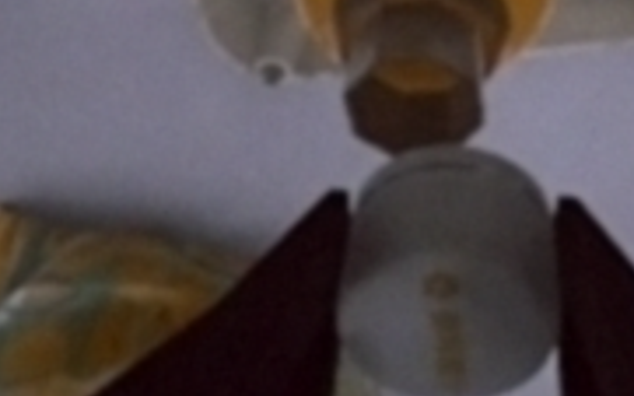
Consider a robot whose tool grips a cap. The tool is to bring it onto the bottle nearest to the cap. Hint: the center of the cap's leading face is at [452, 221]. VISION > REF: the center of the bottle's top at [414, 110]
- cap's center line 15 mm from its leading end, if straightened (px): [450, 315]

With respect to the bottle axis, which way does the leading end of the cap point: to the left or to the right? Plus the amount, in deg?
right, 1°

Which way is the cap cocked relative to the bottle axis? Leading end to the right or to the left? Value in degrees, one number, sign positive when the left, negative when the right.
-1
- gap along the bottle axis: 19.7 mm

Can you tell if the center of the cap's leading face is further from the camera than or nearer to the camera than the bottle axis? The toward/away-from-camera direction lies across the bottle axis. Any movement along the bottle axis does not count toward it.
further
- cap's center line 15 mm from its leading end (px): [448, 308]
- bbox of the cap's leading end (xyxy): [352, 143, 552, 291]
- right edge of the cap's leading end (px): [552, 227]
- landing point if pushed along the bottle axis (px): [453, 127]

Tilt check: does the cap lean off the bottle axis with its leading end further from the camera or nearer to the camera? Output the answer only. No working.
further

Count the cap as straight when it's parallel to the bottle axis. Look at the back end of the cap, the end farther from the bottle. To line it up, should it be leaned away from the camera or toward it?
Away
